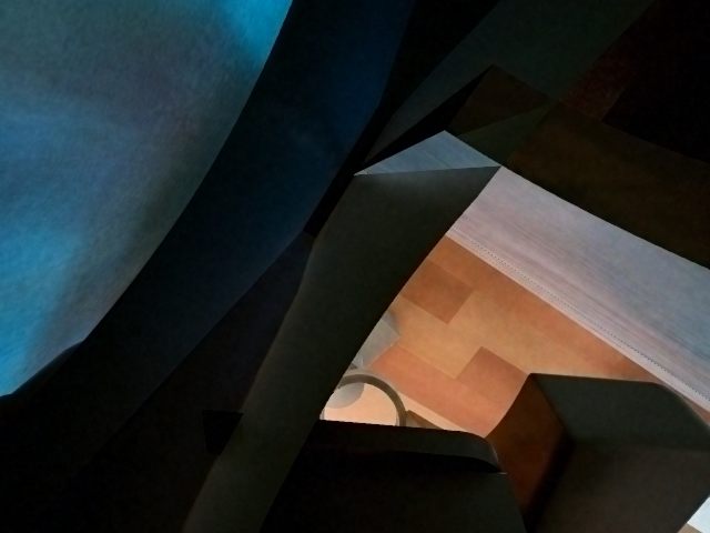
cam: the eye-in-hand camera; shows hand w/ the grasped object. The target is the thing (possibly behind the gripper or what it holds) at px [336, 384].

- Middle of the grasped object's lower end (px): [360, 413]
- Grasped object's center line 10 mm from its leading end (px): [359, 420]
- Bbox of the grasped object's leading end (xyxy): [316, 369, 403, 460]
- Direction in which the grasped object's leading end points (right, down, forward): [0.03, 0.14, 0.99]
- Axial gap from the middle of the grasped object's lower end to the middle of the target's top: 19.4 mm
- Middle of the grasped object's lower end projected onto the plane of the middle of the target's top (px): [358, 389]
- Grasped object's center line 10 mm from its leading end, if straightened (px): [361, 429]

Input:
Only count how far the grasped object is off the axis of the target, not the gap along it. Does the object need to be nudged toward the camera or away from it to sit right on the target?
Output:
Toward it

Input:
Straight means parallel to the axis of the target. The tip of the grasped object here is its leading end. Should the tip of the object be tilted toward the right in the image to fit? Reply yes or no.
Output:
no

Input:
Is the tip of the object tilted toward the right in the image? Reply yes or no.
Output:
yes

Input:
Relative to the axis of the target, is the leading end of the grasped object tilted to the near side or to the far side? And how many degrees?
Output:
22.2° to the far side

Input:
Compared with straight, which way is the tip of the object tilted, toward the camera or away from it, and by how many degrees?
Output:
Away from the camera, 22.2°

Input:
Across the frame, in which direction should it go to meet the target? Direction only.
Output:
left
